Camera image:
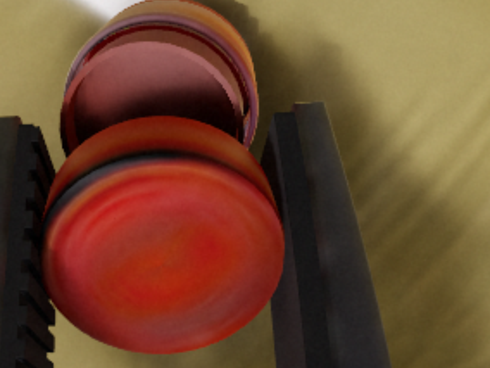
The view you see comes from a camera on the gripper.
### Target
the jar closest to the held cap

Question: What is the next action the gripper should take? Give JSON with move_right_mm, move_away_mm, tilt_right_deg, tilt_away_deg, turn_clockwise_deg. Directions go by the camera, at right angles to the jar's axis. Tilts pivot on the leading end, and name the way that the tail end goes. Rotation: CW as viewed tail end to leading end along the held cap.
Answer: {"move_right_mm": -5.1, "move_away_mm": -10.9, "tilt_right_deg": -8, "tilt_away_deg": -1, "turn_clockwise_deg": 0}

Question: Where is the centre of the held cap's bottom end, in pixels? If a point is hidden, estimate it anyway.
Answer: [160, 220]

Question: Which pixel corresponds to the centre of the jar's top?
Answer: [150, 133]

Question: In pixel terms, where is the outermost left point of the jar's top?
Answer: [60, 107]

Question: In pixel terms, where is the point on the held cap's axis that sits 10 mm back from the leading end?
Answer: [161, 259]

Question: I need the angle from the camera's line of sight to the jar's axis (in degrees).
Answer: 21.7

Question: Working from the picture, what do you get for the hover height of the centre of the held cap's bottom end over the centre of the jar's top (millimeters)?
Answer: 5.0

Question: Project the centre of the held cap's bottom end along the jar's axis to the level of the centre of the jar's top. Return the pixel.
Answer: [163, 205]
